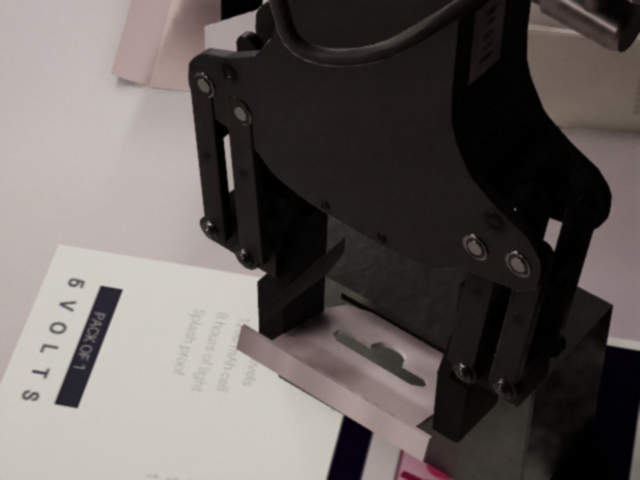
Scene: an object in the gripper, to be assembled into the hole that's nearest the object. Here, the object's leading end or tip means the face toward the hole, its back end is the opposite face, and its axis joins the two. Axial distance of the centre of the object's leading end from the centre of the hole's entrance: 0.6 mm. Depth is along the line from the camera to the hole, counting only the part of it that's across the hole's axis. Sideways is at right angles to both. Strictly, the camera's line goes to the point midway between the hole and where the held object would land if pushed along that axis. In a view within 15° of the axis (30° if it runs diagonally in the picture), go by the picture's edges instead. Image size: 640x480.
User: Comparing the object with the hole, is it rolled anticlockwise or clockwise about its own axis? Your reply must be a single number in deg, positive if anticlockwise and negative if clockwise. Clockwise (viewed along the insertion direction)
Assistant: -1
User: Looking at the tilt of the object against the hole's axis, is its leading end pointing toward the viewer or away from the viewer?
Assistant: away
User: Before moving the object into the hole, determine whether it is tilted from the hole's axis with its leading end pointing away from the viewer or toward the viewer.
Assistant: away
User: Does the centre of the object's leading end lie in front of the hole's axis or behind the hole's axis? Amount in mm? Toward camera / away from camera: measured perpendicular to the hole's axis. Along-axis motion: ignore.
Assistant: 0.0 mm
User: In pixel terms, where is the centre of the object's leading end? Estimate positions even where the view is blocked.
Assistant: (412, 338)
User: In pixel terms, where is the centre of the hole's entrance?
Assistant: (411, 334)
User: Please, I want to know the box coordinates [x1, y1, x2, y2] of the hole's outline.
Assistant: [341, 292, 484, 377]
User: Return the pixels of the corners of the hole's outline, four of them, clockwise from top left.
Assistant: (341, 292), (484, 372), (484, 377), (341, 298)
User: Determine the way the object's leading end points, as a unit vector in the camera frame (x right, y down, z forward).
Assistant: [0.58, -0.32, 0.75]
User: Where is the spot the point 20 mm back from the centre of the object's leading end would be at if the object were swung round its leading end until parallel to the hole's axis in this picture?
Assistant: (361, 389)
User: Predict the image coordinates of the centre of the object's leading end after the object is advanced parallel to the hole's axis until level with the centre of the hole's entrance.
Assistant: (414, 337)
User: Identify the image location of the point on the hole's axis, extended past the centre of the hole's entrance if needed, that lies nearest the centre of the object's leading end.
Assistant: (410, 336)
